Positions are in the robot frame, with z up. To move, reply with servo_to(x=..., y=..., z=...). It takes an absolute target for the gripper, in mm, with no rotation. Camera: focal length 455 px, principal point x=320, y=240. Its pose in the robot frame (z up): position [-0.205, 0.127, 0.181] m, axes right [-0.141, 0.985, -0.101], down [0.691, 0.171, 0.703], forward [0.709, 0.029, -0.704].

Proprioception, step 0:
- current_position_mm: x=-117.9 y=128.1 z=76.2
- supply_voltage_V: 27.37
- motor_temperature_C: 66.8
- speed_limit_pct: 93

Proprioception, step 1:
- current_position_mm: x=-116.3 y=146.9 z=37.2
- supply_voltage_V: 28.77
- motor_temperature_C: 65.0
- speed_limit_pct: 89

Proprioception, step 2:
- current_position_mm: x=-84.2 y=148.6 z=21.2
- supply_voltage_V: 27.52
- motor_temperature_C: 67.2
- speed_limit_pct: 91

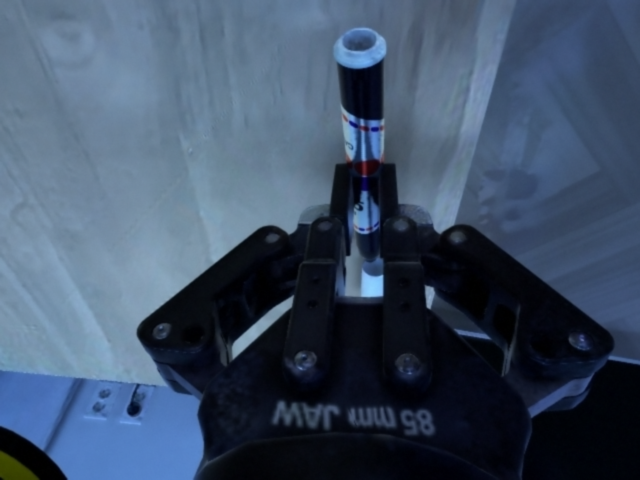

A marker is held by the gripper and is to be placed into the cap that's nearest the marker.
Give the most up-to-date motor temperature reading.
67.2 C

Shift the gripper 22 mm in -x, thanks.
servo_to(x=-106.2, y=148.6, z=21.2)

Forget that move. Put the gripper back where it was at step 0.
servo_to(x=-117.9, y=128.1, z=76.2)

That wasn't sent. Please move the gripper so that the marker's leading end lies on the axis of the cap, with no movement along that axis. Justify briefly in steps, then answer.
Now at x=-84.2 y=148.6 z=21.2
Move by x=-0.5 y=2.7 z=2.4
x: -84.2 - 0.5 = -84.7
y: 148.6 + 2.7 = 151.3
z: 21.2 + 2.4 = 23.6
=> servo_to(x=-84.7, y=151.3, z=23.6)
